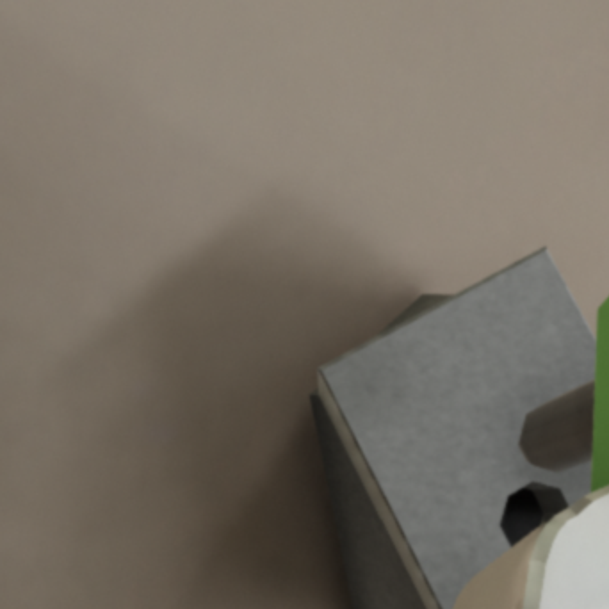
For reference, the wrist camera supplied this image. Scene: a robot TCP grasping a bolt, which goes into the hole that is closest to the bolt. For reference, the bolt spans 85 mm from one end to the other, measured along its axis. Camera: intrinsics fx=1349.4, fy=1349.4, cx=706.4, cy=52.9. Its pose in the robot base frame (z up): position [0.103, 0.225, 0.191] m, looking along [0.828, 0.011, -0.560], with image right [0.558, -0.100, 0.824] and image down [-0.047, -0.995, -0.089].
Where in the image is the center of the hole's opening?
x=536, y=519
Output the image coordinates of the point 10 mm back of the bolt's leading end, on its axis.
x=569, y=429
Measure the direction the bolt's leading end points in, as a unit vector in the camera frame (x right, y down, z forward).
[-0.48, 0.39, 0.79]
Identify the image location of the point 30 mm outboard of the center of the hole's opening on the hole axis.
x=574, y=522
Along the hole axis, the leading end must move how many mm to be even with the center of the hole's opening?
Hard to tell when looking along the axis: roughly 9 to 30 mm. A side view would settle it.
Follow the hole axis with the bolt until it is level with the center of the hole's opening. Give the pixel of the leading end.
x=518, y=448
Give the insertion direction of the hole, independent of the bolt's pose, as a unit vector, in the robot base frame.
[0.60, -0.27, -0.75]
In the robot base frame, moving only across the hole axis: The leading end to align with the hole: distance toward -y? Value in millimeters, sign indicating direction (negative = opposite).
+9.3
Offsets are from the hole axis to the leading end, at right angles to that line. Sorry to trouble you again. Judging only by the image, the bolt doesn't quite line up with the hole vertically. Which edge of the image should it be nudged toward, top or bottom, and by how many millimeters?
Bottom, 9.3 mm
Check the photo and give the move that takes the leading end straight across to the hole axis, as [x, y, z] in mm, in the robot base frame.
[-0.7, -9.3, 2.8]
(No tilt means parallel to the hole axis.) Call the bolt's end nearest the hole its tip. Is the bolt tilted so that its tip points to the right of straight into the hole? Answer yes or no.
no
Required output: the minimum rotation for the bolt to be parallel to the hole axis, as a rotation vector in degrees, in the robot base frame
[1, -14, 6]
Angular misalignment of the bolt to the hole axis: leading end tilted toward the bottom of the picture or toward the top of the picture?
Down
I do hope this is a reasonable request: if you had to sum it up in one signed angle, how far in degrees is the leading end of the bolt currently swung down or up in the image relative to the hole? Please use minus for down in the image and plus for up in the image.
-7°
